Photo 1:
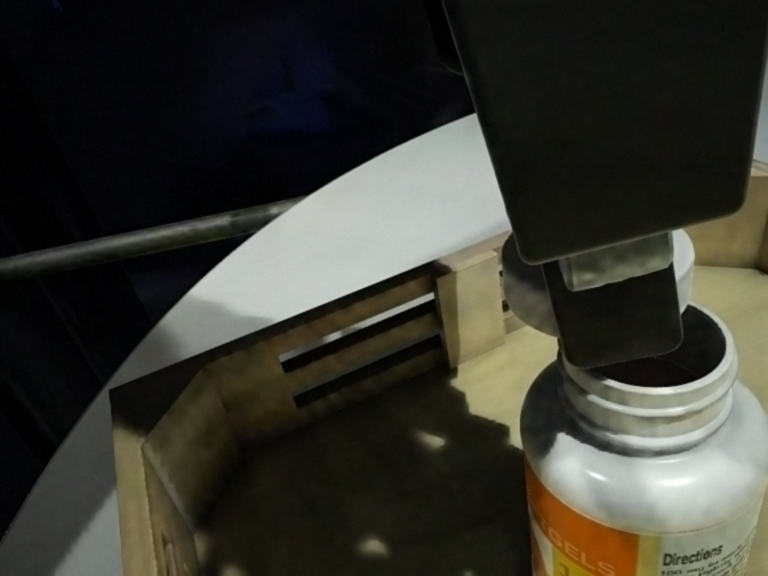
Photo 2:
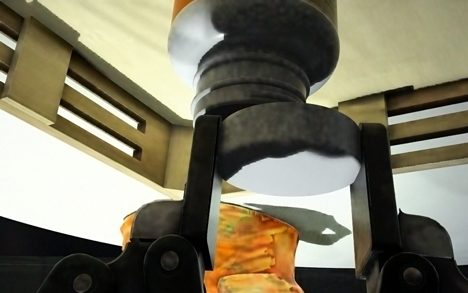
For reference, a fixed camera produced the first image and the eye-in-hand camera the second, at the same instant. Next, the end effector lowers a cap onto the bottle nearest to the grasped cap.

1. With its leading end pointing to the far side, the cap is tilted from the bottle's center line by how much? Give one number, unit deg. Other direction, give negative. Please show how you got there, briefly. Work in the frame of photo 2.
If it were straight, the cap would be seen about 64° from end-on
It's seen about 64° from end-on
Its back end leans 64 - 64 = 0°
Final answer: 0
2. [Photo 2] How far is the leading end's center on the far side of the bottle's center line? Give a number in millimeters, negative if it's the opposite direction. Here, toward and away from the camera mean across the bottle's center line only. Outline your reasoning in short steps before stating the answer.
Photo 2: leading end at [288, 137], bottle at [249, 129]
Photo 1: leading end at [593, 286], bottle at [644, 336]
Let g be the gap along the axis, d the offset away from photo 2's camera, and s the offset to the right in photo 2
s ≈ 11.7 mm
In photo 2 it looks 1.7 mm out along the axis: 0.89 g + 0.46 d - 0.02 s = 1.7
In photo 1 it looks -11.6 mm across the axis (right is positive): 0.95 d - 0.3 s = -11.6
Solving: g = 6.6 mm, d = -8.5 mm
Final answer: -8.5
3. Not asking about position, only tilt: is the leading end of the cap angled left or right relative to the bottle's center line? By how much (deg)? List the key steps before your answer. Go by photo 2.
Leading end at [288, 137]
10 mm back along its center line: [287, 169]
If it were straight, that would be at [287, 169]
The difference has a component of 0.2 px left
At about 3.6 px/mm, that's 0.2 / 3.6 = 0.1 mm
Its back end leans asin(0.1 / 10) = 1° that way, so its leading end points right
Final answer: 1 degree right
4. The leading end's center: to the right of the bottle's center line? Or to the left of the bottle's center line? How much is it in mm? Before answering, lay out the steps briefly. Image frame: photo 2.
Leading end at [288, 137], bottle at [249, 129]
Gap along the axis ≈ 6.6 mm
Pushed straight on, it lands at [288, 117]
Its miss has a component of 38.8 px right
Scale that way ≈ 3.32 px/mm
Offset = 38.8 / 3.32 = 11.7 mm
Final answer: 11.7 mm right
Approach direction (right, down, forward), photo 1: [0.18, 0.82, 0.55]
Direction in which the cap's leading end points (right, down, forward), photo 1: [0.18, 0.81, 0.55]
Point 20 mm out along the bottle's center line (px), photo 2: [246, 190]
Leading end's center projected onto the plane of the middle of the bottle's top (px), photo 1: [592, 308]
